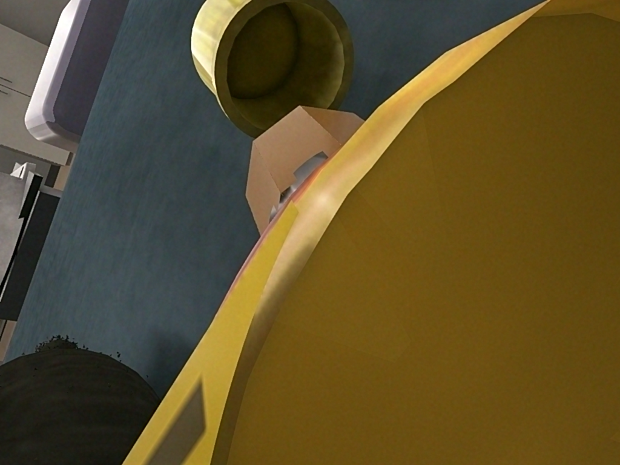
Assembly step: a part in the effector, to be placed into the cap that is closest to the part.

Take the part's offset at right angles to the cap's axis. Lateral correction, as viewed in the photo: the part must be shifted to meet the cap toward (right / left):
Right
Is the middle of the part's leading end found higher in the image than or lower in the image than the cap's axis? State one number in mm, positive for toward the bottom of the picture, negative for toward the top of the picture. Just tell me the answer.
12
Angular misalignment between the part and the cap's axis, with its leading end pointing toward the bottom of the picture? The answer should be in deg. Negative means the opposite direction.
6.5
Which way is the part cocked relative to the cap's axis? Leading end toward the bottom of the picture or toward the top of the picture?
down
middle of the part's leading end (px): (313, 174)
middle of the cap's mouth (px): (288, 72)
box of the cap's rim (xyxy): [226, 2, 343, 132]
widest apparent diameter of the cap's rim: 133 px
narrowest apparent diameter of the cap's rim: 115 px
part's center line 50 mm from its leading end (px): (452, 357)
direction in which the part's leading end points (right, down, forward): [-0.26, -0.46, 0.85]
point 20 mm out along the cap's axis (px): (330, 100)
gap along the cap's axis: 26 mm
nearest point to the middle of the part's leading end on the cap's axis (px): (344, 110)
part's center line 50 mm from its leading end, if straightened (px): (513, 372)
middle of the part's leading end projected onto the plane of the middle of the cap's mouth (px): (265, 126)
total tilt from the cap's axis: 11.9°
